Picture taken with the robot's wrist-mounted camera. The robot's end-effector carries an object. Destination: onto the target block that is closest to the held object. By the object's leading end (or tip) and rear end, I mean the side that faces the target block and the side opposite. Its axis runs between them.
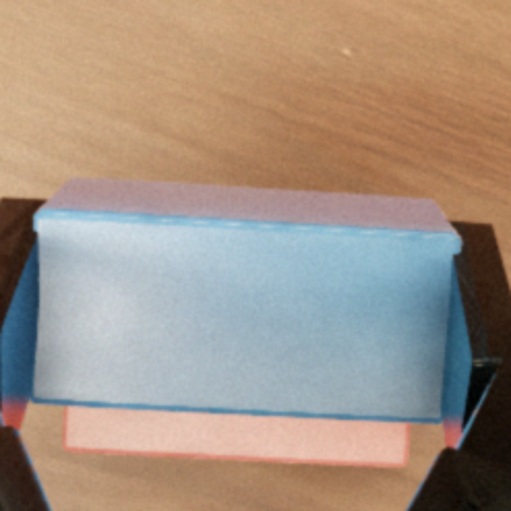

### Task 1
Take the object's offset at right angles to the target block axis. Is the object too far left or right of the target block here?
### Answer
right
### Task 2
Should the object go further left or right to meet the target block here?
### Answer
left
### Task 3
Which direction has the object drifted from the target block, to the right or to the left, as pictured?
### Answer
It has drifted to the right.
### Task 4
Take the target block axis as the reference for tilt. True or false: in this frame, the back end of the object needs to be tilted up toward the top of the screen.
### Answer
True
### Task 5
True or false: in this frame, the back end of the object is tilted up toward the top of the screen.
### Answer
False
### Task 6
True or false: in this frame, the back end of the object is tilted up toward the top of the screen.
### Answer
False
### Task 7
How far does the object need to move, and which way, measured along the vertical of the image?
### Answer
20.7 mm toward the bottom
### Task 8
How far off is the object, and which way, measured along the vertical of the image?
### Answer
20.7 mm toward the top
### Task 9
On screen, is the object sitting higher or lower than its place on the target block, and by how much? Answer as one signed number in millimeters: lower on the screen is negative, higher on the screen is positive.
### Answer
+20.7 mm
